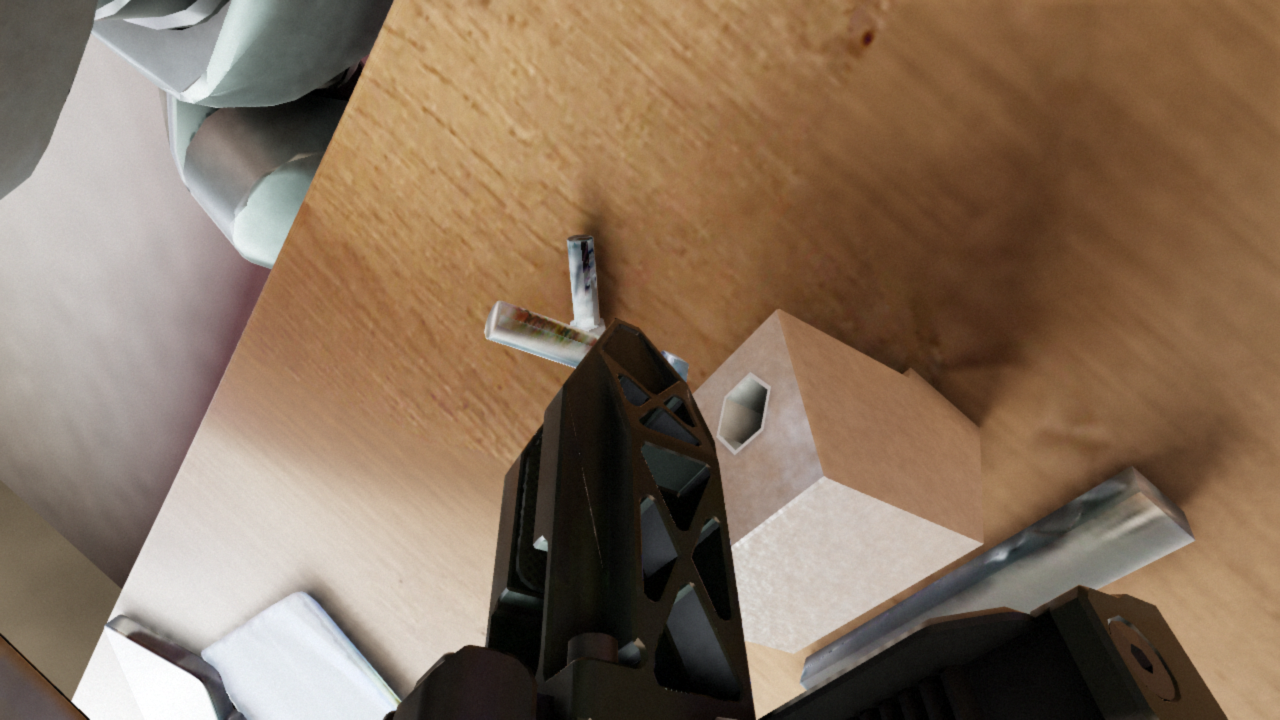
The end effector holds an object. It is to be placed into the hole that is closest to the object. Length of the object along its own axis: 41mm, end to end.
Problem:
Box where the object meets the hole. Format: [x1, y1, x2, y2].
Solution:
[540, 220, 880, 560]
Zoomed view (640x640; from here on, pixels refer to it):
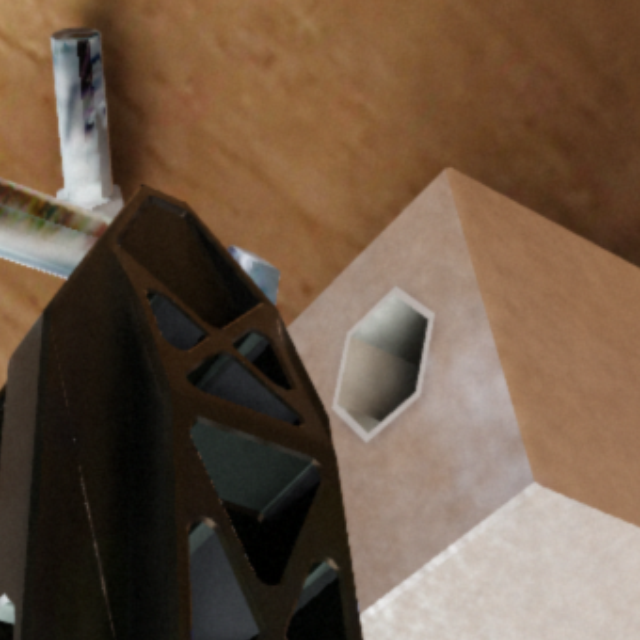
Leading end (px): [251, 304]
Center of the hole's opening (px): [381, 362]
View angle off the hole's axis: 57°
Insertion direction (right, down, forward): [0.84, 0.37, 0.40]
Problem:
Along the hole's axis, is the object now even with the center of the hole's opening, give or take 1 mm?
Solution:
No
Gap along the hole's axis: 19.8 mm
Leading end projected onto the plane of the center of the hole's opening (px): [390, 365]
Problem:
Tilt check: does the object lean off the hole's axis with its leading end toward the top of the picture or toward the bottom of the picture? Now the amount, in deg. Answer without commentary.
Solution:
4° up
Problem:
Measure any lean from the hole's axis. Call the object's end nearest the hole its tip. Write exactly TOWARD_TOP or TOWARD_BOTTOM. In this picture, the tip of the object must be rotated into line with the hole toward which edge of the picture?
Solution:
TOWARD_BOTTOM
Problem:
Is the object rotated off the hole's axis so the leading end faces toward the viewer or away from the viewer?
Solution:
Away
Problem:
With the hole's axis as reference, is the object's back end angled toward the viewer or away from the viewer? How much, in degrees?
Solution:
5° toward
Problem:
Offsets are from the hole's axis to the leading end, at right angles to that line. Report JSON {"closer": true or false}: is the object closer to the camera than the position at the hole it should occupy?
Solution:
{"closer": true}
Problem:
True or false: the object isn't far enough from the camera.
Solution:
True
